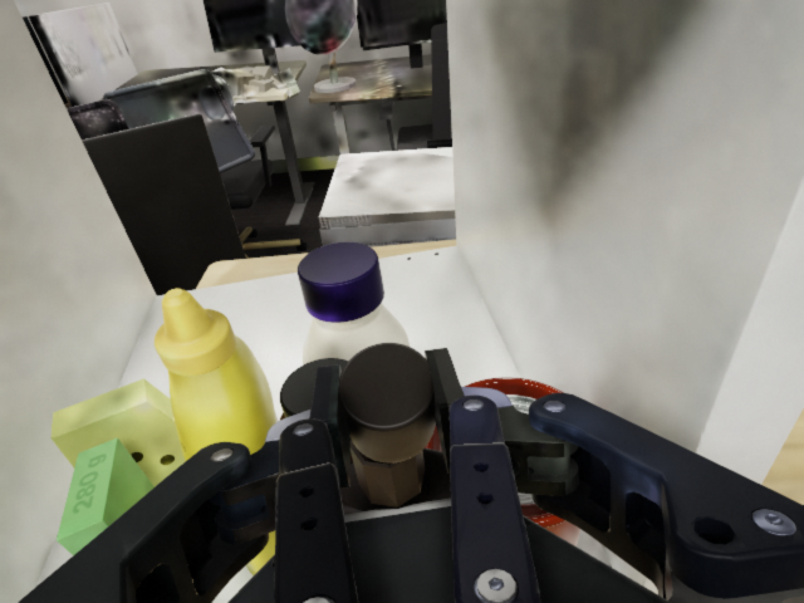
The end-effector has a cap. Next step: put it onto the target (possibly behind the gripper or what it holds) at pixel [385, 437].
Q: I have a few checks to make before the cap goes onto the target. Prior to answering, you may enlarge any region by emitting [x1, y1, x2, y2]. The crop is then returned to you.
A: [320, 350, 500, 530]
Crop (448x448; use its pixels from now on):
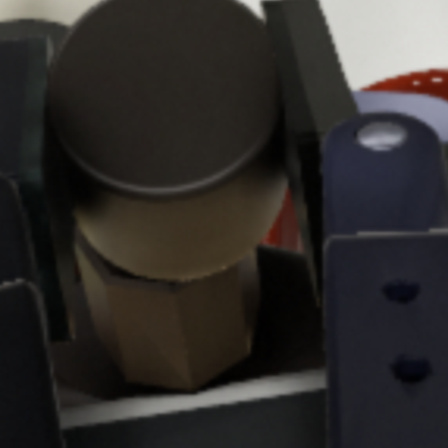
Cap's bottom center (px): [178, 171]
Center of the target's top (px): [161, 217]
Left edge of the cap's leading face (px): [67, 193]
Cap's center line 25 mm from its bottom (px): [164, 82]
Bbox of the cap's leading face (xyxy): [68, 72, 288, 281]
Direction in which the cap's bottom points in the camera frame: [0.05, 0.61, 0.79]
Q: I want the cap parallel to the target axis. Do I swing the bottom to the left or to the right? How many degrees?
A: Right, 0.3°
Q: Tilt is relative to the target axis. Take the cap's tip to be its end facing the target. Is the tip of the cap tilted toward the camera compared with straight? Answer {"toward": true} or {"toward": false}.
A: {"toward": false}
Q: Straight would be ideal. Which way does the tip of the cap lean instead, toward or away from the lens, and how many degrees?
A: Away from the lens, 16.0°
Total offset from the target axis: 0.0034 m
